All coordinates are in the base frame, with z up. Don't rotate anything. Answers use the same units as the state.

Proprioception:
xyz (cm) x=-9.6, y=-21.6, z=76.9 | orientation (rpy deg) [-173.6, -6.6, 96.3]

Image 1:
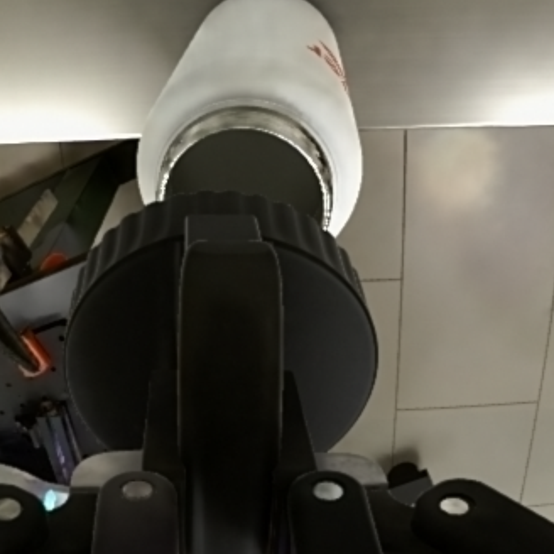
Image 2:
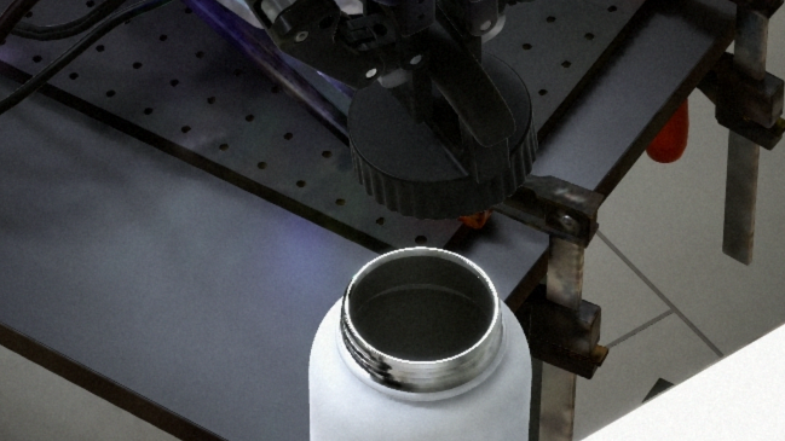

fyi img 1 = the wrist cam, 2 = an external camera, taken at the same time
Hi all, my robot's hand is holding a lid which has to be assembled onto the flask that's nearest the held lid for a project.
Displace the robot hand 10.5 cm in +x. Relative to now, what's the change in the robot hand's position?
x=10.5, y=0.0, z=0.0
